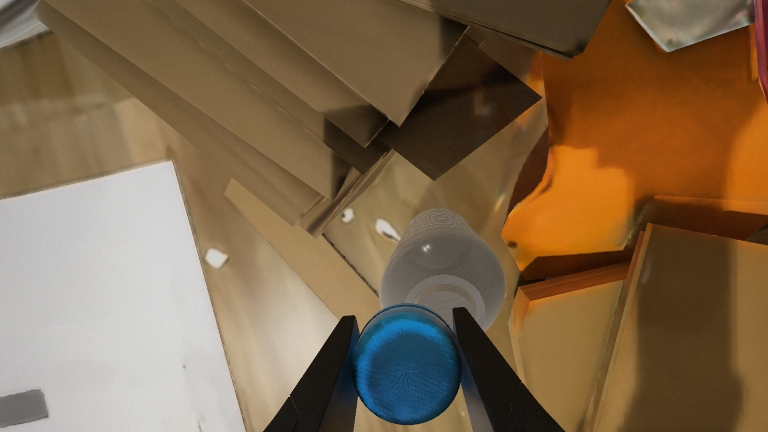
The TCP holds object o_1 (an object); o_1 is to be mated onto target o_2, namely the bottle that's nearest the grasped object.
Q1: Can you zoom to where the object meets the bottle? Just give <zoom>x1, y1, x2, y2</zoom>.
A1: <zoom>280, 192, 520, 432</zoom>
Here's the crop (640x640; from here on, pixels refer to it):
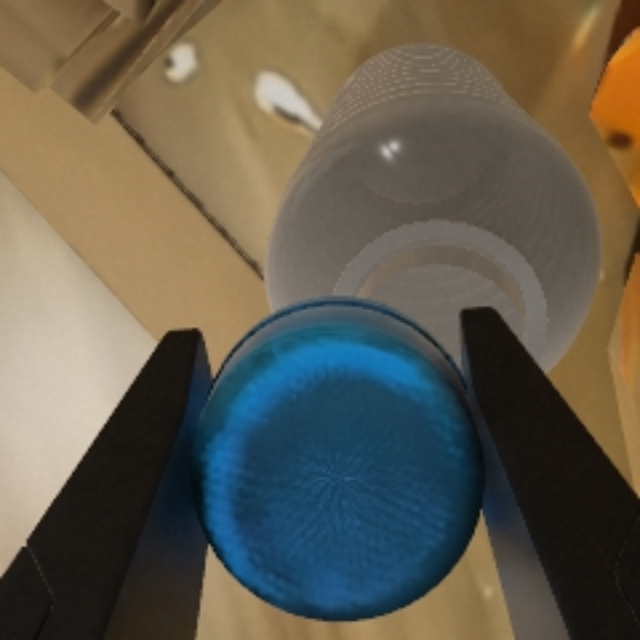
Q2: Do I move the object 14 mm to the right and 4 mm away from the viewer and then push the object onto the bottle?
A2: Not yet. Swing the object's tail end 9.3 deg away from the viewer, pivoting on its leading end. Then make that move, and slide it straight on.
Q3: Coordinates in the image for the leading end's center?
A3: [339, 432]
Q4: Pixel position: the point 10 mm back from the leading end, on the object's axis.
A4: [338, 459]
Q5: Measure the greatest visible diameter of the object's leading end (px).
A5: 277
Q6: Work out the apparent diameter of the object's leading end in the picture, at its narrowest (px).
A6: 267
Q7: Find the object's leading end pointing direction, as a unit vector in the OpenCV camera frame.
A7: [0.07, 0.03, 1.00]
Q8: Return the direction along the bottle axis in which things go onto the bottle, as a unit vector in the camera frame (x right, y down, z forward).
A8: [0.07, -0.13, 0.99]
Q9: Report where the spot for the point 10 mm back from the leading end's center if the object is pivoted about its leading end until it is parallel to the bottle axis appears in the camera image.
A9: [338, 473]
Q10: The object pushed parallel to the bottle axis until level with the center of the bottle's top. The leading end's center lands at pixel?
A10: [342, 331]
